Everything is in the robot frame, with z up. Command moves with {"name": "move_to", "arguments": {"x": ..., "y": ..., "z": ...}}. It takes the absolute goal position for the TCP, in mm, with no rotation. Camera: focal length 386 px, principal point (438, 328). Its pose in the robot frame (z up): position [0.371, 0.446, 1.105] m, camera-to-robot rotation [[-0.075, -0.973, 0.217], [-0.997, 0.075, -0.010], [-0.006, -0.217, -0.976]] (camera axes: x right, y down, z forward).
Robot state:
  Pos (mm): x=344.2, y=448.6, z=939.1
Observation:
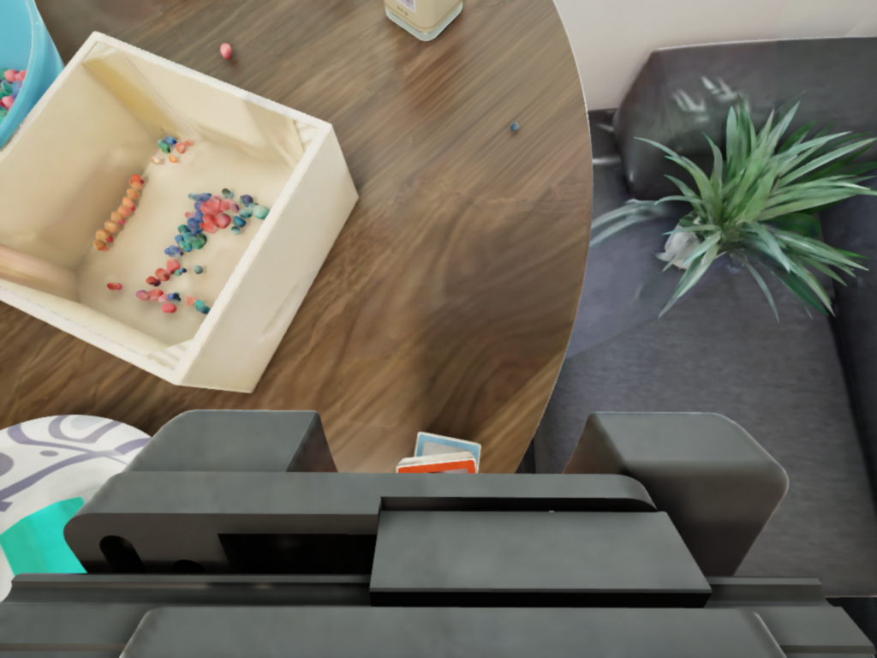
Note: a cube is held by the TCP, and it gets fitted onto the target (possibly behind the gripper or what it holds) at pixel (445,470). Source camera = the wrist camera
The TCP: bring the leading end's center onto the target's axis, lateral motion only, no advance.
{"name": "move_to", "arguments": {"x": 351.2, "y": 445.6, "z": 939.1}}
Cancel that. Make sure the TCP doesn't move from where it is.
{"name": "move_to", "arguments": {"x": 344.2, "y": 448.6, "z": 939.1}}
